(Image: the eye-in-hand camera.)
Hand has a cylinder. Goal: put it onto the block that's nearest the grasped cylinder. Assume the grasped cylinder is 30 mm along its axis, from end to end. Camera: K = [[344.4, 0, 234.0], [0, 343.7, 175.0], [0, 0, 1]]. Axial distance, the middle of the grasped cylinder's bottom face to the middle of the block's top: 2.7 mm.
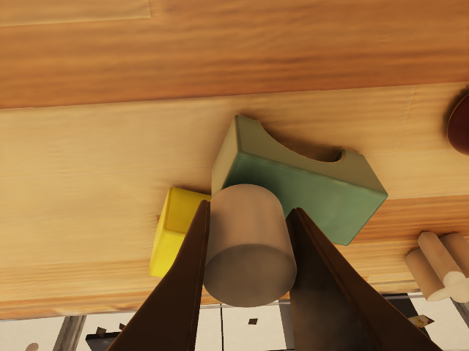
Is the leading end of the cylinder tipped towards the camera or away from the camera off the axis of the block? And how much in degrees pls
Away, 4°
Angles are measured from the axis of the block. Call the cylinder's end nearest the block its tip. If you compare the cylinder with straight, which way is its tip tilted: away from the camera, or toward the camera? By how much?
Away from the camera, 4 degrees
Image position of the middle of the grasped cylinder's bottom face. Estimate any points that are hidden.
[243, 215]
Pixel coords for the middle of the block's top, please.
[300, 205]
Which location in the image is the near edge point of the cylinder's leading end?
[235, 183]
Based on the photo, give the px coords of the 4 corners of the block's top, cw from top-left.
[238, 151], [391, 195], [348, 248], [210, 215]
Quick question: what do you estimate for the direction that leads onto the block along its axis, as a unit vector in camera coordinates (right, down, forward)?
[-0.05, -0.59, 0.80]
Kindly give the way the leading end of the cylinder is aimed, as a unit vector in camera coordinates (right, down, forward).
[-0.03, -0.53, 0.85]
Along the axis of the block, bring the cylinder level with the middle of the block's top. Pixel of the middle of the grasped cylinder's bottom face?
[243, 210]
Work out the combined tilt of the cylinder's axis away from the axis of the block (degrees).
4°
